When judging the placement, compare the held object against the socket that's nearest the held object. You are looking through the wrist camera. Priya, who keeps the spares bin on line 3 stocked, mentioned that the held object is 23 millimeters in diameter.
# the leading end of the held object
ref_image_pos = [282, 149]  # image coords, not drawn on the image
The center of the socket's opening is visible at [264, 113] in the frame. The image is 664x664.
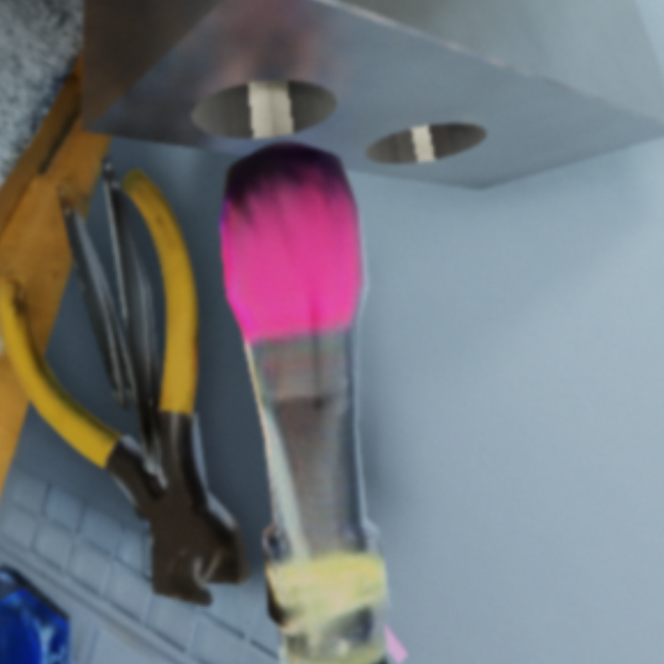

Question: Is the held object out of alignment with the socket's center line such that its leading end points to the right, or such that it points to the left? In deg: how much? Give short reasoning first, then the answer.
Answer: Leading end at [282, 149]
50 mm back along its center line: [315, 480]
If it were straight, that would be at [318, 477]
The difference has a component of 3.3 px to the left
At about 7.08 px/mm, that's 3.3 / 7.08 = 0.5 mm
Its back end leans asin(0.5 / 50) = 1° that way, so its leading end points to the right
=> right, 1 degree
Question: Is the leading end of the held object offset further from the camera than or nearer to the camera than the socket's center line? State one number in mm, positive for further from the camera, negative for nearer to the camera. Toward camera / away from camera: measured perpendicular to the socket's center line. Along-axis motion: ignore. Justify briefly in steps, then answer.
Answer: Leading end at [282, 149], socket at [264, 113]
Gap along the axis ≈ 4.4 mm
Pushed straight in, it lands at [279, 126]
Its miss has a component of 14.7 px further from the camera
Scale that way ≈ 2.18 px/mm
Offset = 14.7 / 2.18 = 6.7 mm
=> 6.7
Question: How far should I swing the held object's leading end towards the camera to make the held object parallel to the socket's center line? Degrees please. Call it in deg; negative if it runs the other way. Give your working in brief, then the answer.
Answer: Leading end at [282, 149]
50 mm back along its center line: [315, 480]
If it were straight, that would be at [318, 477]
The difference has a component of 3.3 px nearer to the camera
At about 1.62 px/mm, that's 3.3 / 1.62 = 2.0 mm
Its back end leans asin(2.0 / 50) = 2° that way, so its leading end points further from the camera
=> 2
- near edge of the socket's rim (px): [260, 81]
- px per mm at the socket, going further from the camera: 2.3
